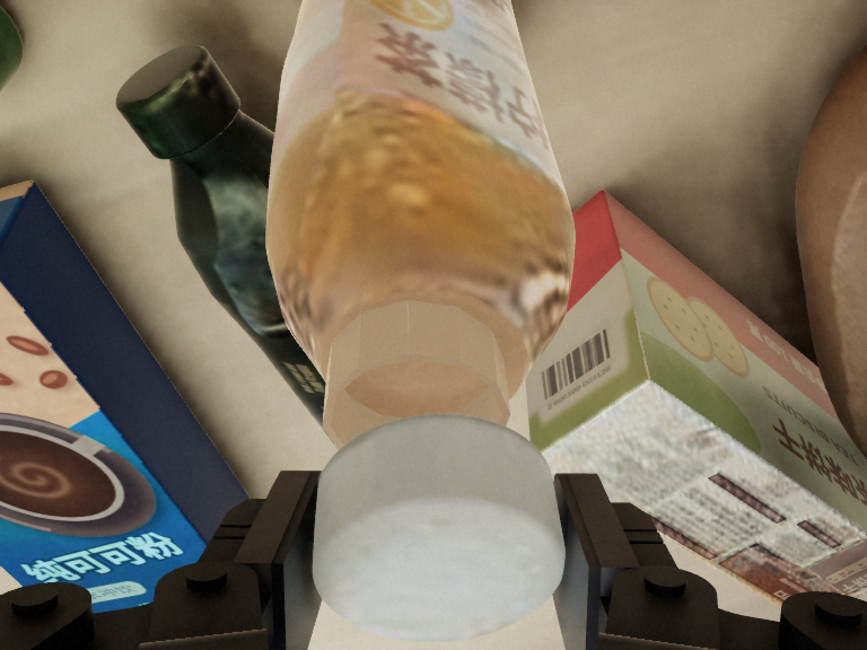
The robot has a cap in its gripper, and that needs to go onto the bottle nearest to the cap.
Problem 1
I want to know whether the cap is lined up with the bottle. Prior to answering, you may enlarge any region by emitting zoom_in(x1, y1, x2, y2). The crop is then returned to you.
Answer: zoom_in(270, 250, 650, 630)
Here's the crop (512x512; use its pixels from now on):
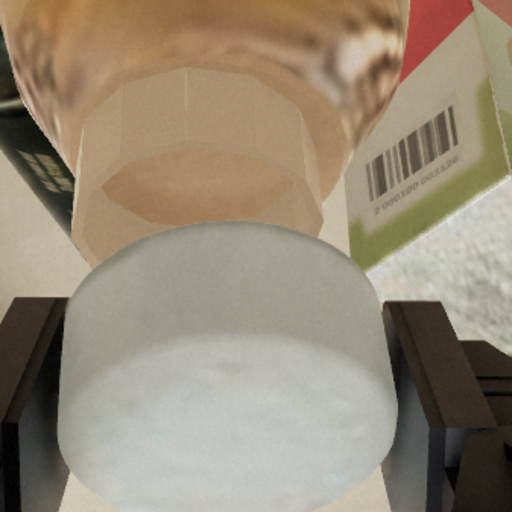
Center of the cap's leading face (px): (222, 325)
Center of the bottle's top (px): (197, 230)
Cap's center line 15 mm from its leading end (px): (228, 430)
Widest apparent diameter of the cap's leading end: 316 px
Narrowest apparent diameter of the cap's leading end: 199 px
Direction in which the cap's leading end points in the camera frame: [-0.05, -0.66, 0.75]
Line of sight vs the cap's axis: 52°
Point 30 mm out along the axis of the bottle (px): (197, 429)
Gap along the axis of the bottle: 15.3 mm
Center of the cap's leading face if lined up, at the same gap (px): (197, 324)
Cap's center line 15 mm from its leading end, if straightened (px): (224, 432)
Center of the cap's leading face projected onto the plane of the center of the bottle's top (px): (219, 230)
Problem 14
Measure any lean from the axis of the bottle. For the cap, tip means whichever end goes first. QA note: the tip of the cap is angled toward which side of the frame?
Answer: Left
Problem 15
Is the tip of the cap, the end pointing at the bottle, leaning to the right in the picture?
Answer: No
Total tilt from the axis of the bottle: 2°
